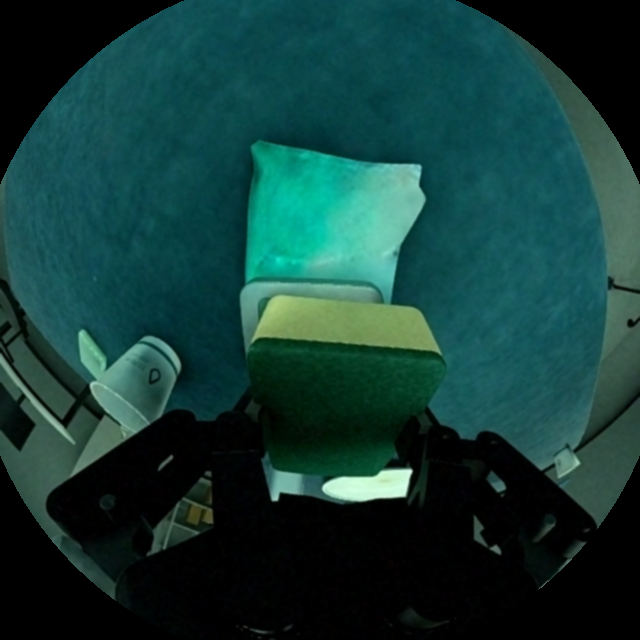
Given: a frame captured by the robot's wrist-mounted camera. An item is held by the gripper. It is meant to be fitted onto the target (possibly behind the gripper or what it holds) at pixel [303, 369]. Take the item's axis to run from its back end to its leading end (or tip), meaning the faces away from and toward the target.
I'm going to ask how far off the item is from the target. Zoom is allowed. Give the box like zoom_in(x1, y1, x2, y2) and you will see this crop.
zoom_in(180, 160, 510, 490)
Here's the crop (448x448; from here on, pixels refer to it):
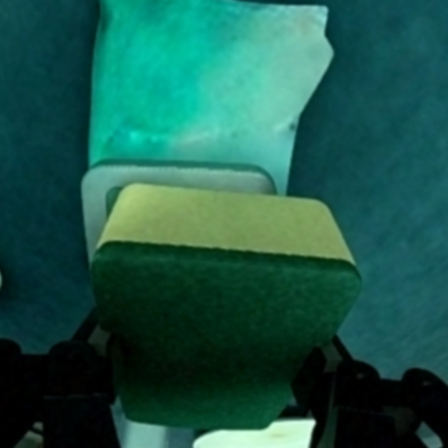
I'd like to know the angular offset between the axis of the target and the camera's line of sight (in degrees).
47°
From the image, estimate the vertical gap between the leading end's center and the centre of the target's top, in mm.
9 mm
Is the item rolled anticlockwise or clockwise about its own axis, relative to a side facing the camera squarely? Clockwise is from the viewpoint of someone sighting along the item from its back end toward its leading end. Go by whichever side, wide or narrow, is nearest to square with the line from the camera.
clockwise
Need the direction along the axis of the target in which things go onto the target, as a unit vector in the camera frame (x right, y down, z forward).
[0.08, -0.56, 0.82]
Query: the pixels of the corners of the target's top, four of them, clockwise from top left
(67, 158), (281, 176), (233, 357), (102, 342)
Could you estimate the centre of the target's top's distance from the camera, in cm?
13.2 cm
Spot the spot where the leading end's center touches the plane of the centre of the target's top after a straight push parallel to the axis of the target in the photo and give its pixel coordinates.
(211, 291)
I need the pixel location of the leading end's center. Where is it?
(211, 308)
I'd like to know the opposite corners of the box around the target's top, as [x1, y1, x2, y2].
[67, 158, 281, 357]
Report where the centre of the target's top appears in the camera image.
(167, 283)
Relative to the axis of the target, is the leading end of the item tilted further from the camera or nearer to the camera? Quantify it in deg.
0°
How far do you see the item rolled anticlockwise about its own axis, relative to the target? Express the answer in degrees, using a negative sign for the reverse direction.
0
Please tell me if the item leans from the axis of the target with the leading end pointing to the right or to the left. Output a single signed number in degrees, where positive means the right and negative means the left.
-1
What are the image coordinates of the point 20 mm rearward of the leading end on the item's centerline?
(209, 352)
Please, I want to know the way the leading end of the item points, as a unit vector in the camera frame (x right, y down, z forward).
[0.07, -0.56, 0.83]
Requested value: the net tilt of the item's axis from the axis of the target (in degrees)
1°
